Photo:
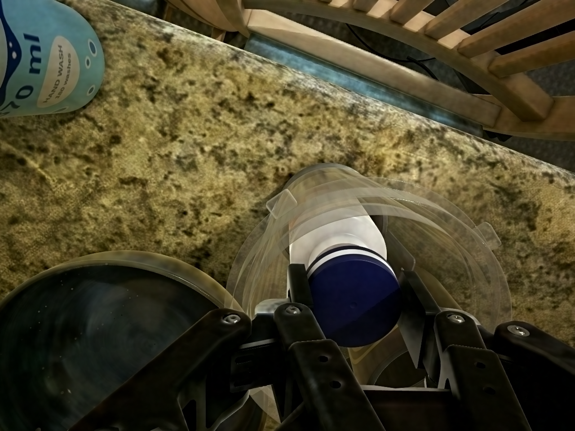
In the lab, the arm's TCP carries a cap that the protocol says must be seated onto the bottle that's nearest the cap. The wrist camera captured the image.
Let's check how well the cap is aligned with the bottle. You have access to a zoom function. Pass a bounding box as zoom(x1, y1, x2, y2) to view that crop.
zoom(270, 220, 410, 360)
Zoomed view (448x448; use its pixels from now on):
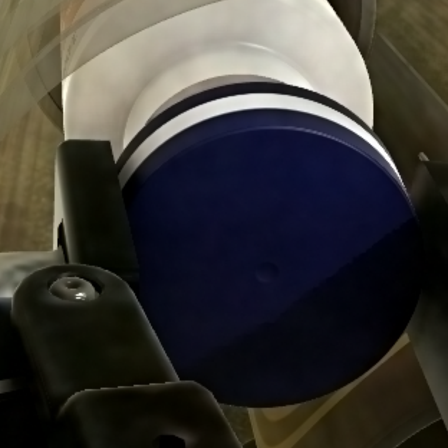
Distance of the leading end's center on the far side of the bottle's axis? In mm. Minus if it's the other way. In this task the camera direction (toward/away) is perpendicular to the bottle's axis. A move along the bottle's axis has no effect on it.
-2
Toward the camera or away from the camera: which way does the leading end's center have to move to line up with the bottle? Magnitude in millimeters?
Away, 2 mm
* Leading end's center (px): (251, 222)
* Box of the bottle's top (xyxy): [128, 73, 345, 273]
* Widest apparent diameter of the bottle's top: 217 px
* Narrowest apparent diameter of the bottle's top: 197 px
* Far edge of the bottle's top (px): (266, 268)
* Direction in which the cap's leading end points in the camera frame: [0.00, -0.29, 0.96]
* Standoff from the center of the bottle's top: 18 mm
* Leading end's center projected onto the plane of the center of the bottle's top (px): (232, 166)
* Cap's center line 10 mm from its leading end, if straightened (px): (263, 258)
